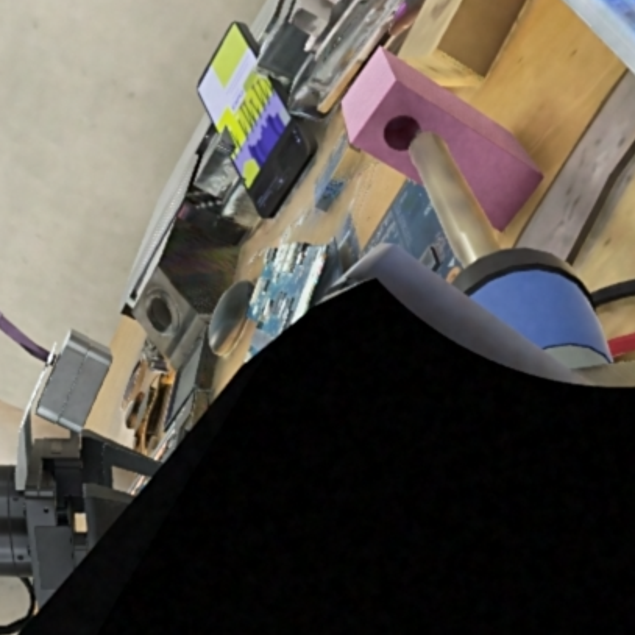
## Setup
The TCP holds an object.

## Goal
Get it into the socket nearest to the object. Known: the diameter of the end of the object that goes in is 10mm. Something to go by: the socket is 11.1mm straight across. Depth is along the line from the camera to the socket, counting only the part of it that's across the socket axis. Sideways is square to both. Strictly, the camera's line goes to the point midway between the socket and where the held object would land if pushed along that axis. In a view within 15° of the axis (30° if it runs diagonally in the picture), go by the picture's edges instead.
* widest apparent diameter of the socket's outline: 38 px
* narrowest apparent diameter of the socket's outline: 35 px
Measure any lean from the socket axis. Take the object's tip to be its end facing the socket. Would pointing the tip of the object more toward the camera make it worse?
No
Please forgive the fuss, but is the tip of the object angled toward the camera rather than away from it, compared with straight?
No
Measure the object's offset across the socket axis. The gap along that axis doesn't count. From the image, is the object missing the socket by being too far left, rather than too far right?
No
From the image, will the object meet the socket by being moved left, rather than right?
Yes
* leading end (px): (417, 130)
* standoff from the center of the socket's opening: 2.5 mm
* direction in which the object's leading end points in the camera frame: [-0.19, -0.38, 0.90]
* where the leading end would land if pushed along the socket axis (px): (416, 127)
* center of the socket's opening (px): (402, 133)
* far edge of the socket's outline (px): (409, 149)
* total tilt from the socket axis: 3°
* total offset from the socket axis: 4.5 mm
